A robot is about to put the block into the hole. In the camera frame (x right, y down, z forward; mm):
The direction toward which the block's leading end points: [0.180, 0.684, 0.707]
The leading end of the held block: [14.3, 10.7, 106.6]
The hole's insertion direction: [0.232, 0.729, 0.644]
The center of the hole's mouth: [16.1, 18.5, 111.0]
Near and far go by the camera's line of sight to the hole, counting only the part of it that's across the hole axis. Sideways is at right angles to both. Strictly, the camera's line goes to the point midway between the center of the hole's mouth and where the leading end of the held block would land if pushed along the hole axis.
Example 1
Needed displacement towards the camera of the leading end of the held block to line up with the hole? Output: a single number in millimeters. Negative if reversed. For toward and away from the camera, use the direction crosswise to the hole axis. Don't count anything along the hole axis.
1.8

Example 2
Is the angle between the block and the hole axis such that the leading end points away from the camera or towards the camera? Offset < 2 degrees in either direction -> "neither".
Away

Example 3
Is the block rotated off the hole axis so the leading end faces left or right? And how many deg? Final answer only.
Left, 3 degrees
